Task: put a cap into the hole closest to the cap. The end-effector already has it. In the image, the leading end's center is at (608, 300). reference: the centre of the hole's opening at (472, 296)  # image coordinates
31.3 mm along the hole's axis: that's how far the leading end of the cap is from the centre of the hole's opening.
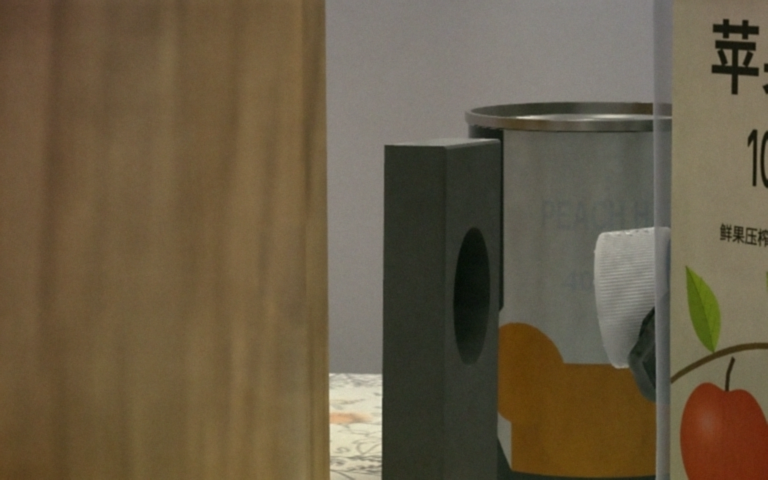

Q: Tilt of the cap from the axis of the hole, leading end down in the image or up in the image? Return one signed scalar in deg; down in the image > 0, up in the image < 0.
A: +8
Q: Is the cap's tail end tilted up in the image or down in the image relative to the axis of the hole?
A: Up
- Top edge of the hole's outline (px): (474, 226)
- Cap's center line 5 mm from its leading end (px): (631, 298)
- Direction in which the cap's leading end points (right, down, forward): [-0.95, 0.11, 0.28]
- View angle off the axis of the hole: 75°
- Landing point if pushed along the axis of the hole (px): (471, 295)
